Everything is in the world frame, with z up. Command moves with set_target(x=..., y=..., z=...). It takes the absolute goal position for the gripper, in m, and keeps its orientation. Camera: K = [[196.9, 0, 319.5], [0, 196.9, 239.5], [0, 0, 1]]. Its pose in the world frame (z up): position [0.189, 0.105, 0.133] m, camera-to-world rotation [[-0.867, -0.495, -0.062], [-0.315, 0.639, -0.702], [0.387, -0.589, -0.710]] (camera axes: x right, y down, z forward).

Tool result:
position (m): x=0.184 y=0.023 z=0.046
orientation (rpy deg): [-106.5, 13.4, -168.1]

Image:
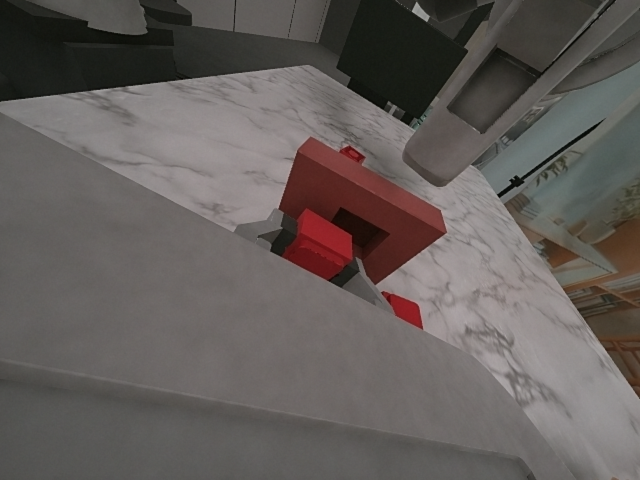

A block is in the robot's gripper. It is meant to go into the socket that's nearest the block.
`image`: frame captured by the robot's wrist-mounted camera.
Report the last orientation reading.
[-106.5, 13.4, -168.1]
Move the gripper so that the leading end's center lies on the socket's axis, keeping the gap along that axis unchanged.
set_target(x=0.164, y=0.022, z=0.054)
